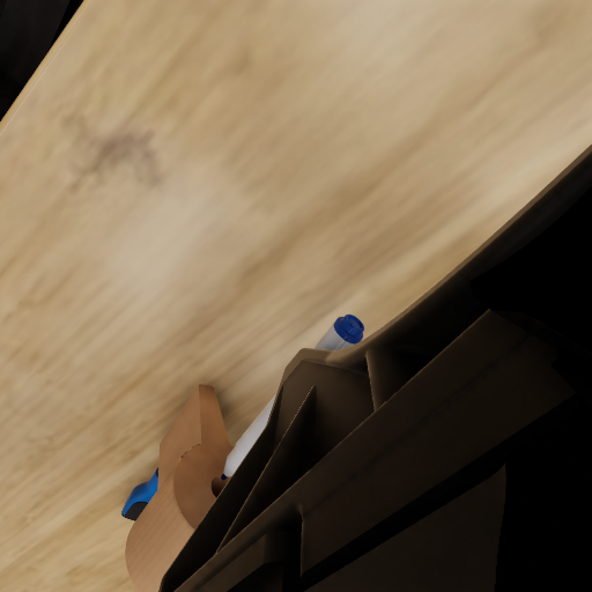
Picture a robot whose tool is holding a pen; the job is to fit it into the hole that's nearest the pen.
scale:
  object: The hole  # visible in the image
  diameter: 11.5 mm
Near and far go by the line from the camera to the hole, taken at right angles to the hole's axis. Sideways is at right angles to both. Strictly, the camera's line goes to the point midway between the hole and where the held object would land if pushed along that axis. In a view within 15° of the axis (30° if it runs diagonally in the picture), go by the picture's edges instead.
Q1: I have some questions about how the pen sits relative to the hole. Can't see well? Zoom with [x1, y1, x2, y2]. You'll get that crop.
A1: [160, 420, 280, 540]
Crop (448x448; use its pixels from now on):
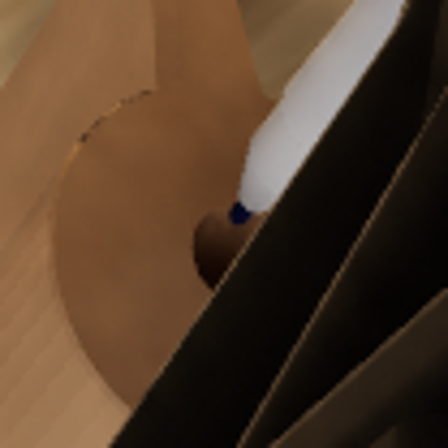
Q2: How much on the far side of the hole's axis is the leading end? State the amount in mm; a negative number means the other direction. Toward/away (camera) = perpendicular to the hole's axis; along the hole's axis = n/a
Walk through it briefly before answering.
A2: Leading end at (235, 218), hole at (239, 254)
Gap along the axis ≈ 0.6 mm
Pushed straight in, it lands at (233, 221)
Its miss has a component of 19.5 px away from the camera
Scale that way ≈ 7.5 px/mm
Offset = 19.5 / 7.5 = 2.6 mm
Answer: +2.6
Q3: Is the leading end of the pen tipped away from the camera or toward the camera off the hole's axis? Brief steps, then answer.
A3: Leading end at (235, 218)
30 mm back along its center line: (358, 74)
If it were straight, that would be at (364, 61)
The difference has a component of 13.1 px toward the camera
At about 6.86 px/mm, that's 13.1 / 6.86 = 1.9 mm
Its back end leans asin(1.9 / 30) = 4° that way, so its leading end points away from the camera
Answer: away
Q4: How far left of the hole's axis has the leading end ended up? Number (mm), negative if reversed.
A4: +2.9
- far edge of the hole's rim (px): (266, 221)
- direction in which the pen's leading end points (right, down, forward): [-0.51, 0.72, 0.47]
